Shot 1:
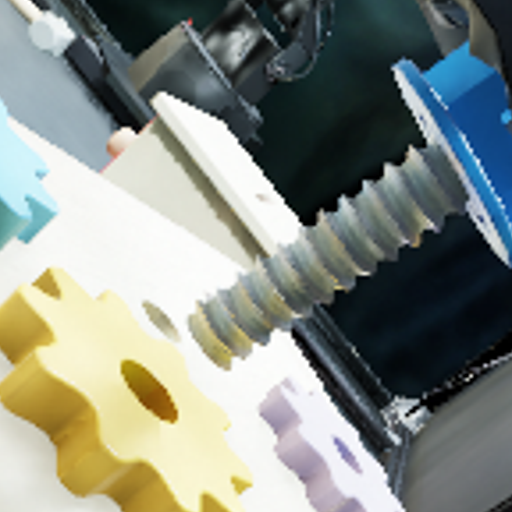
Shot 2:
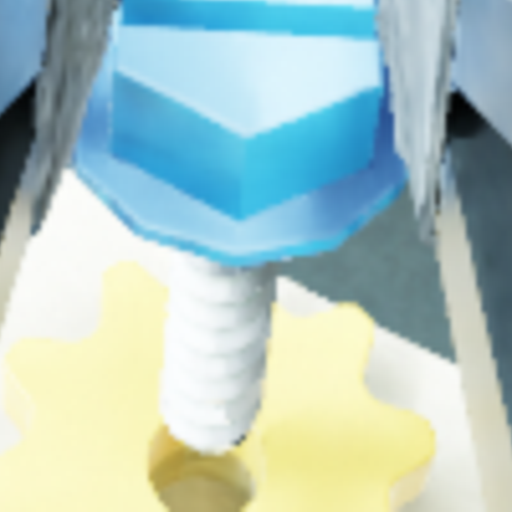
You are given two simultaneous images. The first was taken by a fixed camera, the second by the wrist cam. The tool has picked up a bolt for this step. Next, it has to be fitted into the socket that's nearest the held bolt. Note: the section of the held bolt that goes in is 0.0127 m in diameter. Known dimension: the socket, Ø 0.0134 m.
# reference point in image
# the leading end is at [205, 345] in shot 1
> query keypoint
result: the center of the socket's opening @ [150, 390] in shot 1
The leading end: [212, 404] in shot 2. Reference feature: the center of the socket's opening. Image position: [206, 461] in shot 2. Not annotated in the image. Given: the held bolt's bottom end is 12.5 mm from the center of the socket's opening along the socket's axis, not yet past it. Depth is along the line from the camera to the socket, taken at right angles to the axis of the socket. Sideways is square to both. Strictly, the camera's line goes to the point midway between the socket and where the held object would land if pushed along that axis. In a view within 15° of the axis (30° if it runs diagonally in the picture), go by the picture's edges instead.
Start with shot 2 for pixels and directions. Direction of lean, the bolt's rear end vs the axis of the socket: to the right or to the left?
left
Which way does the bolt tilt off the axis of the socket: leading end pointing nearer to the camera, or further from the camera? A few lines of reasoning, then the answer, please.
Leading end at [212, 404]
50 mm back along its center line: [244, 84]
If it were straight, that would be at [257, 127]
The difference has a component of 41.6 px further from the camera
At about 9.02 px/mm, that's 41.6 / 9.02 = 4.6 mm
Its rear end leans asin(4.6 / 50) = 5° that way, so its leading end points nearer to the camera
So: nearer
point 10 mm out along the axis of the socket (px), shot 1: [193, 354]
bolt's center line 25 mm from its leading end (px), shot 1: [332, 258]
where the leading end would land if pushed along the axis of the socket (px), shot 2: [203, 460]
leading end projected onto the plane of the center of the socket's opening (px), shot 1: [151, 391]
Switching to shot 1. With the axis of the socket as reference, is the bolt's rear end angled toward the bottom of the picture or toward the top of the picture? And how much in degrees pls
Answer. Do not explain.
down, 6 degrees
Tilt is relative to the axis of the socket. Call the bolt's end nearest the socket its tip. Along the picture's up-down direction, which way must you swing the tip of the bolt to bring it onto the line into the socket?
Downward
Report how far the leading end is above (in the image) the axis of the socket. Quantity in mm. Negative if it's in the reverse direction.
-0.2
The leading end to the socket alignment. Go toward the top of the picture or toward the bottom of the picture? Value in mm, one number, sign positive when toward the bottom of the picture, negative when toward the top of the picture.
-0.2
